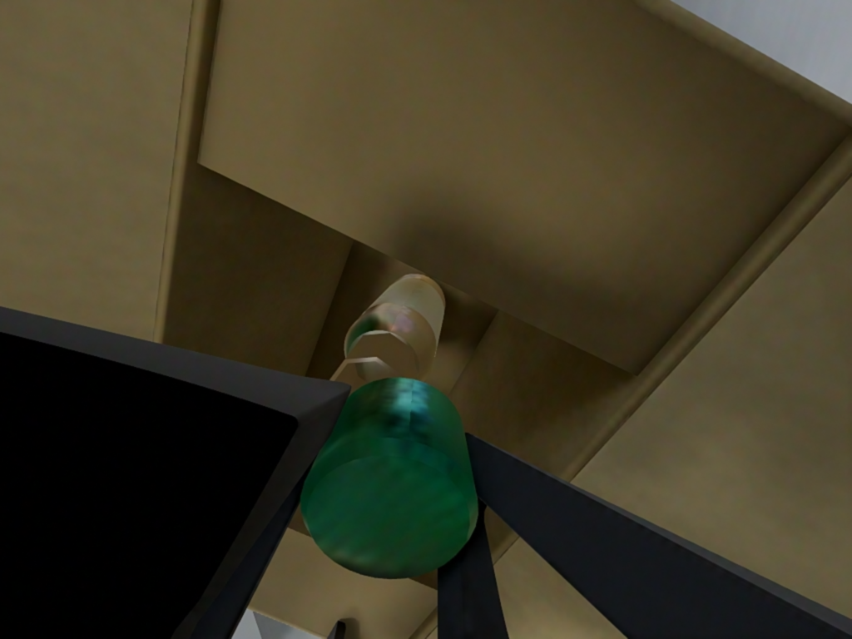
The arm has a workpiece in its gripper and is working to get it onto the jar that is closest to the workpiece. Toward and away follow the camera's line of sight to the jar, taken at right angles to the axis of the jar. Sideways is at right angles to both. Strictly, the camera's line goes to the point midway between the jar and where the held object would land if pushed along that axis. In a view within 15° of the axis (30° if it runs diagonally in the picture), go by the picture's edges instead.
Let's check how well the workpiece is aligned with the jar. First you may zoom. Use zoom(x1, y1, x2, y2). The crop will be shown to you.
zoom(280, 330, 550, 600)
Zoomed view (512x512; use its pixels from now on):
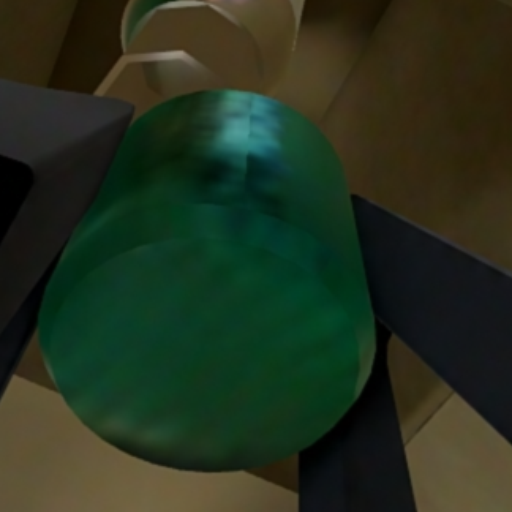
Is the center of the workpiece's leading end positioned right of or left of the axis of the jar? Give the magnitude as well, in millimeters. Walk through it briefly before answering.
Leading end at (226, 199), jar at (167, 118)
Gap along the axis ≈ 22.2 mm
Pushed straight on, it lands at (251, 104)
Its miss has a component of 73.8 px right
Scale that way ≈ 5.98 px/mm
Offset = 73.8 / 5.98 = 12.3 mm
Answer: 12.3 mm right
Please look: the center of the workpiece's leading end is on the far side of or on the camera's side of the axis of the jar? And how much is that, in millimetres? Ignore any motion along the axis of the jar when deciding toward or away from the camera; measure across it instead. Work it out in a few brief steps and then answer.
Leading end at (226, 199), jar at (167, 118)
Gap along the axis ≈ 22.2 mm
Pushed straight on, it lands at (251, 104)
Its miss has a component of 42.2 px towards the camera
Scale that way ≈ 5.02 px/mm
Offset = 42.2 / 5.02 = 8.4 mm
Answer: 8.4 mm to the camera's side
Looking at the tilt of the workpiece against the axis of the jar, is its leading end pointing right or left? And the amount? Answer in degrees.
5 degrees left
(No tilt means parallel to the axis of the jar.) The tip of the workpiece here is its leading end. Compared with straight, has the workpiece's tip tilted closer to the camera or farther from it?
Farther from the camera.
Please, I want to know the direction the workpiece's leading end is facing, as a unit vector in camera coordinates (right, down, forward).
[-0.02, -0.29, 0.96]
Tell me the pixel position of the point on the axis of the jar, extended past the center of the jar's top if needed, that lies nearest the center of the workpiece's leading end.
(120, 213)
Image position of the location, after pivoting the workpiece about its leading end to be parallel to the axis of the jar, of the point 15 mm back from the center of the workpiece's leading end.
(199, 301)
